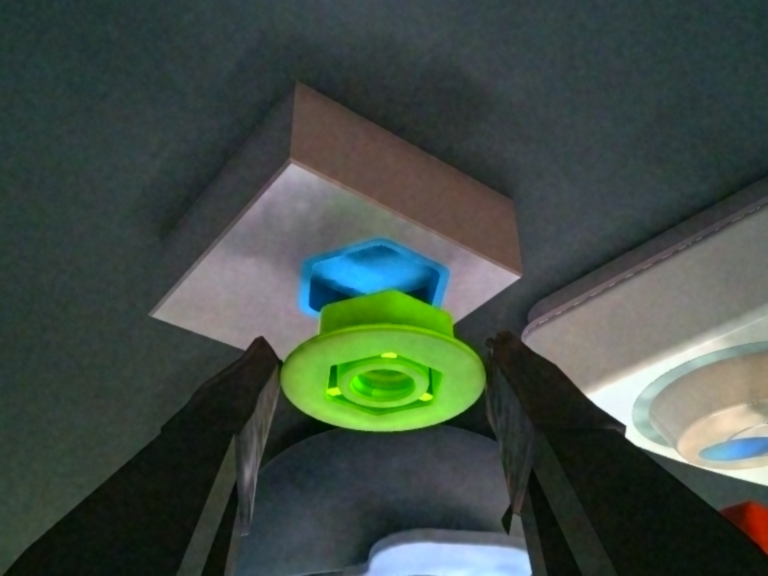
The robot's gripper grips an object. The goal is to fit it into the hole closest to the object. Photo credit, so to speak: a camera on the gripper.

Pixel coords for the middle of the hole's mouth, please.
(372, 290)
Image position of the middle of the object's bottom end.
(383, 330)
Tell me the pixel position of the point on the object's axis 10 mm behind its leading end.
(383, 376)
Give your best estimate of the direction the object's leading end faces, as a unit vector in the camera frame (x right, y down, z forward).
[0.00, -0.81, 0.59]
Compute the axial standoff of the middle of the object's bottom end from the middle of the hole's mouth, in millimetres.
11
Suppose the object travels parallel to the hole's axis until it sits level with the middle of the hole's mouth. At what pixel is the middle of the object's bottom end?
(382, 282)
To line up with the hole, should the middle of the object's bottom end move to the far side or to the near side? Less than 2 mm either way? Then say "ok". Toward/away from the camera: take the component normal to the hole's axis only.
Far side
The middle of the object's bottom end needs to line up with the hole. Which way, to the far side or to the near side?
Far side
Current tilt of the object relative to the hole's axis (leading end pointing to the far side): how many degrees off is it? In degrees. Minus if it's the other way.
-0.6
